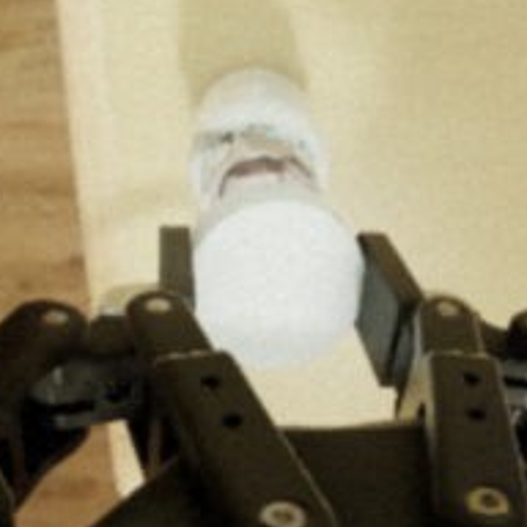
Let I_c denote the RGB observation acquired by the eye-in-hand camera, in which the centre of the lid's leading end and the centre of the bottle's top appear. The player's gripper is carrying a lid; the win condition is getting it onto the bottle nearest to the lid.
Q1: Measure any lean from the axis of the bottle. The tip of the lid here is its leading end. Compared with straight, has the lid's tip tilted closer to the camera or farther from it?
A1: Farther from the camera.
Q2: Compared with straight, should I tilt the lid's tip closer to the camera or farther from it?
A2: Closer to the camera.
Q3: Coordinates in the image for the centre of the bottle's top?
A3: (263, 208)
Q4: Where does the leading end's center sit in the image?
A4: (268, 264)
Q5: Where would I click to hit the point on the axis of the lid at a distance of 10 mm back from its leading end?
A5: (273, 279)
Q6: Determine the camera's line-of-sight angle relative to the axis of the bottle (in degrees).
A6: 23°
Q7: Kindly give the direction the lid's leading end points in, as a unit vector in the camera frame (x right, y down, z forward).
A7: [0.06, -0.22, 0.97]
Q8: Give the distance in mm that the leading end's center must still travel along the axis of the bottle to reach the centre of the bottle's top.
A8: 37.1 mm
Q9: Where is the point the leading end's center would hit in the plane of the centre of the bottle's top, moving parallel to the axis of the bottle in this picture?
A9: (264, 209)
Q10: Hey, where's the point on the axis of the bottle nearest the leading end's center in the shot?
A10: (268, 264)
